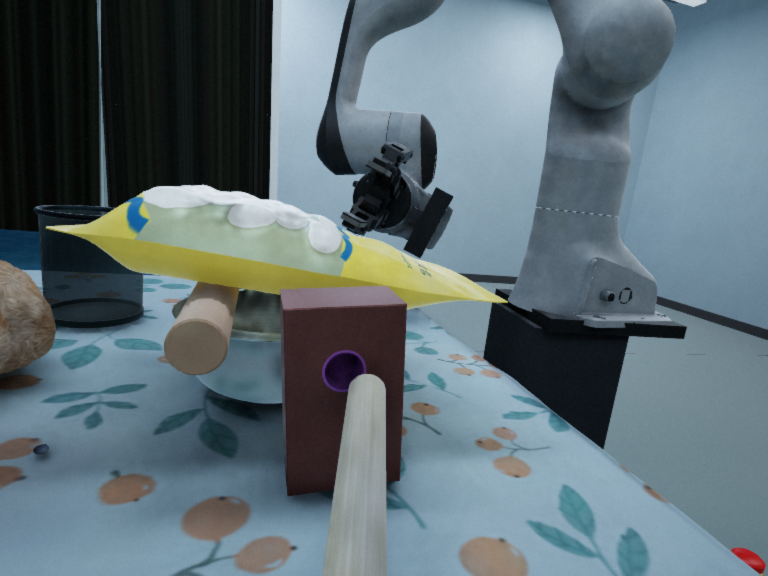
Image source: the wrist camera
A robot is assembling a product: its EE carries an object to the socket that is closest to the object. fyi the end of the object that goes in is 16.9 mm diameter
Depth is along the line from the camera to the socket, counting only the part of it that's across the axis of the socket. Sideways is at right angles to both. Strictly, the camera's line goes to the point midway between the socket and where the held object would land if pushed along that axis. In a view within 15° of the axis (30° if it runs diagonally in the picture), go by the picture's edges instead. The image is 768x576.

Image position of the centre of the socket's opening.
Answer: [344, 371]
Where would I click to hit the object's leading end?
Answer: [367, 389]
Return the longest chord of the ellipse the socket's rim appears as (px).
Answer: 40 px
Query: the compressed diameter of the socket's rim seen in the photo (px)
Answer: 36 px
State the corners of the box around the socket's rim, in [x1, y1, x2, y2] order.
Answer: [324, 352, 363, 389]
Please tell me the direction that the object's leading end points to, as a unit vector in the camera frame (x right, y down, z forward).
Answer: [0.00, -0.29, 0.96]
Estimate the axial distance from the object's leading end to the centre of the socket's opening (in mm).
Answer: 13.7 mm
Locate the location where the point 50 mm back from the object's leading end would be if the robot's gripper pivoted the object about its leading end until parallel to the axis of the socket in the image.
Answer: [397, 450]
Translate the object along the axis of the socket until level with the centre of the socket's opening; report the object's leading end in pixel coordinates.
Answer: [361, 377]
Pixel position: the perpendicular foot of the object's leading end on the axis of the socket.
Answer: [349, 383]
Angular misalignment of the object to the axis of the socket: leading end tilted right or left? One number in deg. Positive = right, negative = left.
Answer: 14
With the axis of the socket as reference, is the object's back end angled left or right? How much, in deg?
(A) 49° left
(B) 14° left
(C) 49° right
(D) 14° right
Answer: B
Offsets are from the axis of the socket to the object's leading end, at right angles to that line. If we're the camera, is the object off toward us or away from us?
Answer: away from us
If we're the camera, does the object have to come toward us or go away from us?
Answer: toward us
